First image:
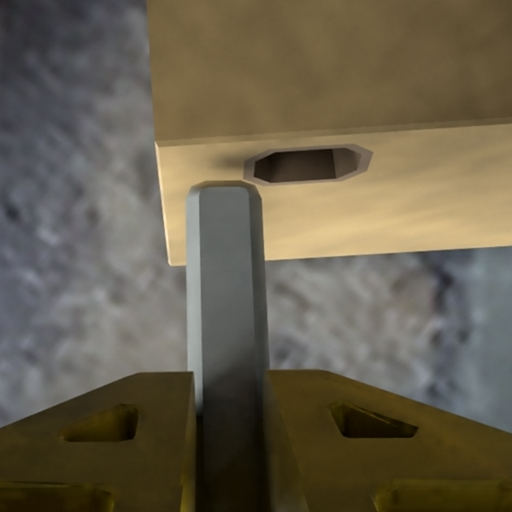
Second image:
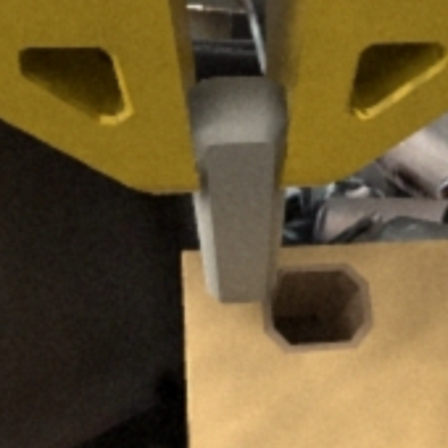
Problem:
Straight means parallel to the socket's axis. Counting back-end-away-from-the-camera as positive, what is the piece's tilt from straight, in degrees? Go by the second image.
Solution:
2 degrees
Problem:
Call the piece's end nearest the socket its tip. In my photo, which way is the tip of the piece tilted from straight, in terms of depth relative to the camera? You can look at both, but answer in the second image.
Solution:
Toward the camera
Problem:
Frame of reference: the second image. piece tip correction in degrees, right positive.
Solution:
-4
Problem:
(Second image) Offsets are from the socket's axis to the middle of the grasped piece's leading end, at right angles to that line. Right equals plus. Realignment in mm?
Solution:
8.7 mm
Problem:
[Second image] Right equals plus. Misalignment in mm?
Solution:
-8.7 mm
